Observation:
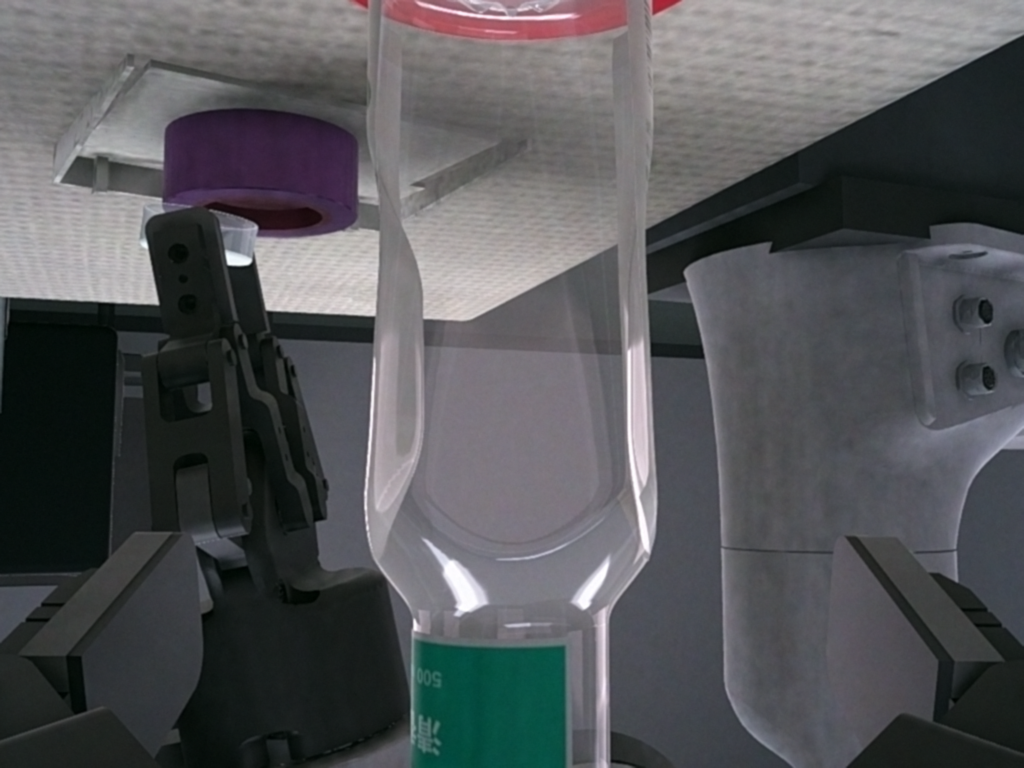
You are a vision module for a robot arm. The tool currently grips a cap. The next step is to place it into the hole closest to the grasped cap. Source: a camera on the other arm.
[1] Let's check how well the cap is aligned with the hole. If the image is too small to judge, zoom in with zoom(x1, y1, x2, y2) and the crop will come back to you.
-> zoom(0, 0, 450, 450)
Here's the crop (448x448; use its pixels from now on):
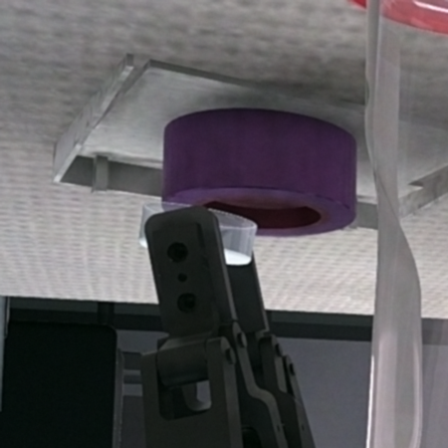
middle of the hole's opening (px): (260, 214)
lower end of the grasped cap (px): (200, 215)
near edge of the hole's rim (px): (262, 198)
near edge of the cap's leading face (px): (198, 207)
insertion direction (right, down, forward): [0.00, -0.99, 0.11]
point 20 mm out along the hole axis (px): (259, 269)
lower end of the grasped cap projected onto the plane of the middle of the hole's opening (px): (201, 196)
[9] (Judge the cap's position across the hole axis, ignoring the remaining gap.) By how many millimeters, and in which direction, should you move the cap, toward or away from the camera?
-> 18.6 mm away from the camera
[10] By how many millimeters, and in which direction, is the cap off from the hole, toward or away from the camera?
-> 18.6 mm toward the camera
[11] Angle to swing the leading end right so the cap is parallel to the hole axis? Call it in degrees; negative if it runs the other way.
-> -7
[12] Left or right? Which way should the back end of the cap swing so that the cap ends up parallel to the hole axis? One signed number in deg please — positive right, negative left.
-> +7
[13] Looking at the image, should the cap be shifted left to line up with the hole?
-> No
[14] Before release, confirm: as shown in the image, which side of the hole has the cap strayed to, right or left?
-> Left
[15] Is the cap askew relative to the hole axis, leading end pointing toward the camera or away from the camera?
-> toward
